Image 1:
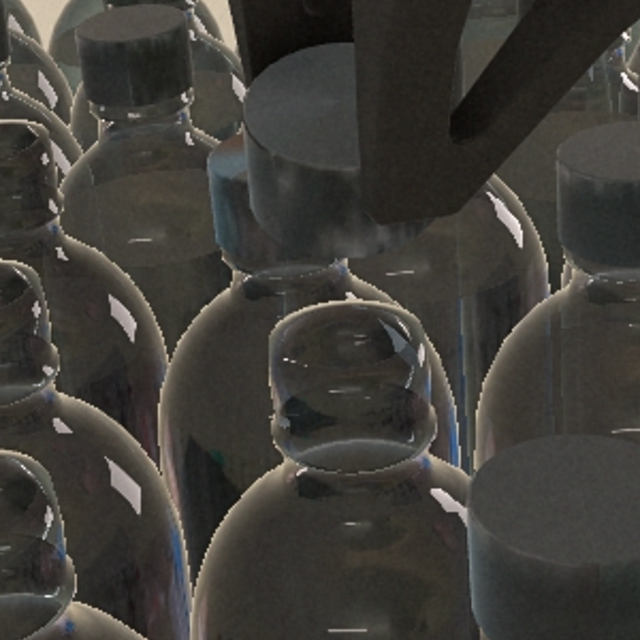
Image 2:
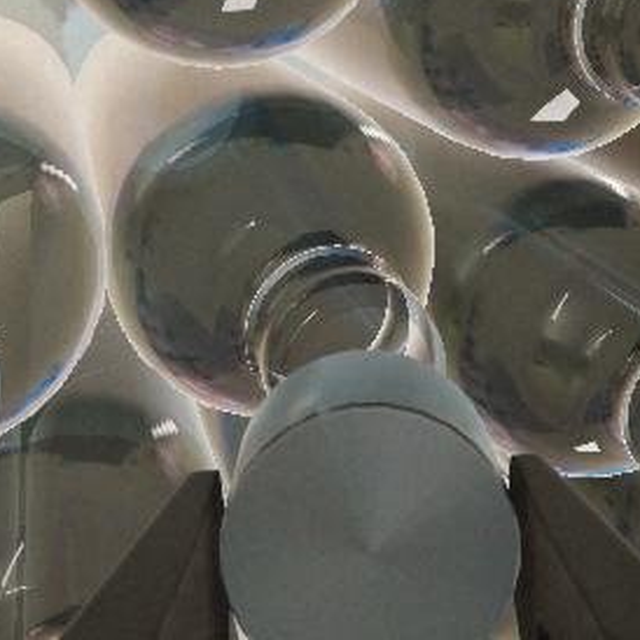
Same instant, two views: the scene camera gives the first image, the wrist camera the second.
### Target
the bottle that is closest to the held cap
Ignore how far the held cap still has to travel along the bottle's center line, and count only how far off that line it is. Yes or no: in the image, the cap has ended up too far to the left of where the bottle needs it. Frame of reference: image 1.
No
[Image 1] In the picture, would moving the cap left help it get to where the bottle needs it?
Yes
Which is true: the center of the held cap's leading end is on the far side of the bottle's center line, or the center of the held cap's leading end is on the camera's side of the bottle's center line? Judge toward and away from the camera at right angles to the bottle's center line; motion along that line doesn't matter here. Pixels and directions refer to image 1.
camera's side
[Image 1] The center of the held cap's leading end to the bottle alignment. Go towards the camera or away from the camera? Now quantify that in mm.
9.1 mm away
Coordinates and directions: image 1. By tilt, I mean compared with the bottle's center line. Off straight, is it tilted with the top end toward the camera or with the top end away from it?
Top toward
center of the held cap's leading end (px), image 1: (345, 191)
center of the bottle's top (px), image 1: (345, 335)
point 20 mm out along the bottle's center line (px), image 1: (336, 222)
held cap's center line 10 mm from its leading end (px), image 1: (343, 139)
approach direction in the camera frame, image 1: [0.14, 0.90, 0.41]
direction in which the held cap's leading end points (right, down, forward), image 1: [0.15, 0.73, 0.66]
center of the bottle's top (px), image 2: (363, 376)
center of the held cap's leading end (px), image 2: (366, 476)
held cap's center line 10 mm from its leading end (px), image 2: (368, 519)
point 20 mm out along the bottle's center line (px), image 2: (413, 446)
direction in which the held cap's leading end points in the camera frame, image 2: [-0.02, -0.04, 1.00]
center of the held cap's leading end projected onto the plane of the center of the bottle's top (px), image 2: (300, 366)
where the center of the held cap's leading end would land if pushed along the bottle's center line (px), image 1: (360, 364)
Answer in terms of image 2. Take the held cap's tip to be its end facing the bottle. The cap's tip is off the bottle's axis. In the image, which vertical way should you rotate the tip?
Up
